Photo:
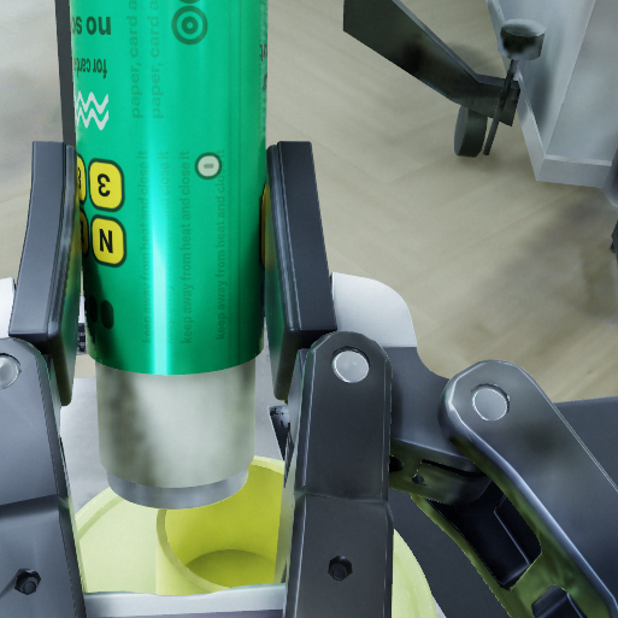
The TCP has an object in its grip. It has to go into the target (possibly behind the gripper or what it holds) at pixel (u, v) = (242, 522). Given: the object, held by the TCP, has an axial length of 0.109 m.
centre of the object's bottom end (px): x=178, y=477
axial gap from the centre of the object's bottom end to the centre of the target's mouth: 8 mm
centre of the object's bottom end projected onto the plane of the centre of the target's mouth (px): x=177, y=505
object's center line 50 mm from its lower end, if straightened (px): x=185, y=249
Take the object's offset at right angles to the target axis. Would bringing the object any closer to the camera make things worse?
No
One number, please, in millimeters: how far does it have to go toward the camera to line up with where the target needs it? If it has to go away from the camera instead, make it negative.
+3 mm
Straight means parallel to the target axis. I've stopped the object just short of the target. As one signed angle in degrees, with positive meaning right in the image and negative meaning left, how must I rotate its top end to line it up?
4°
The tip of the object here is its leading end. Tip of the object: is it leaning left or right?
Right.
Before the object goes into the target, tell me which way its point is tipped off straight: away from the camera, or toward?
Toward
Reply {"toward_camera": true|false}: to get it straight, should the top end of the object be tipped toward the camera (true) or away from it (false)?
{"toward_camera": true}
